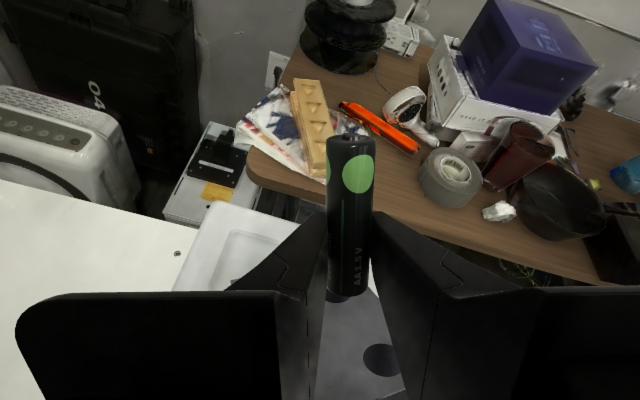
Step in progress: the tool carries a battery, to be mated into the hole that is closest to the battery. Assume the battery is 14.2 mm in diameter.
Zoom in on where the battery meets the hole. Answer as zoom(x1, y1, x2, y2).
zoom(170, 40, 530, 400)
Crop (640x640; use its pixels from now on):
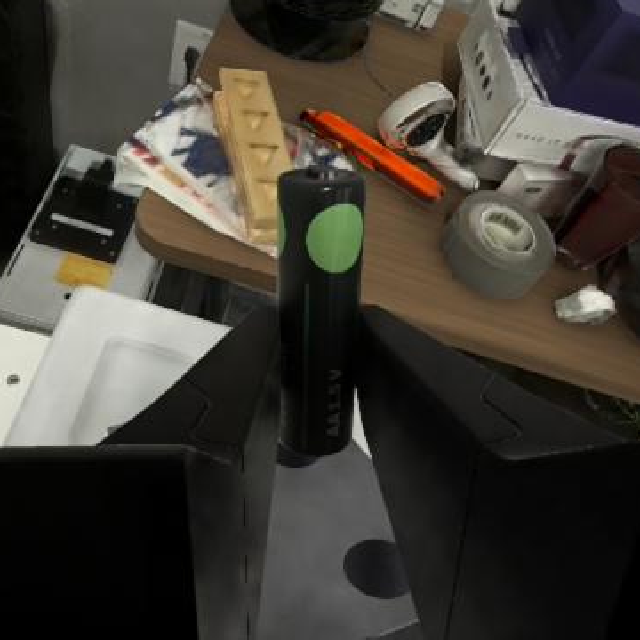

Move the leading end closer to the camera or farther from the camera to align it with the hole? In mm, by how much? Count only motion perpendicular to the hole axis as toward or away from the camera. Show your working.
Leading end at [314, 435], hole at [380, 567]
Gap along the axis ≈ 30.4 mm
Pushed straight in, it lands at [311, 558]
Its miss has a component of 1.5 px farther from the camera
Scale that way ≈ 3.84 px/mm
Offset = 1.5 / 3.84 = 0.4 mm
Answer: 0.4 mm closer

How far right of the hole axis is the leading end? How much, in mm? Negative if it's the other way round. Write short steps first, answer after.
Leading end at [314, 435], hole at [380, 567]
Gap along the axis ≈ 30.4 mm
Pushed straight in, it lands at [311, 558]
Its miss has a component of 69.1 px left
Scale that way ≈ 4.94 px/mm
Offset = 69.1 / 4.94 = 14.0 mm
Answer: -14.0

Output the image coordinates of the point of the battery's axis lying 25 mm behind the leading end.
[317, 315]

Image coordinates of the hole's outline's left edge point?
[342, 563]

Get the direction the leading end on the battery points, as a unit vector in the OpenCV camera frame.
[0.01, 0.93, 0.37]

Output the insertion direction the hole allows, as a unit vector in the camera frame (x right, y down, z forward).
[0.01, 0.93, 0.37]
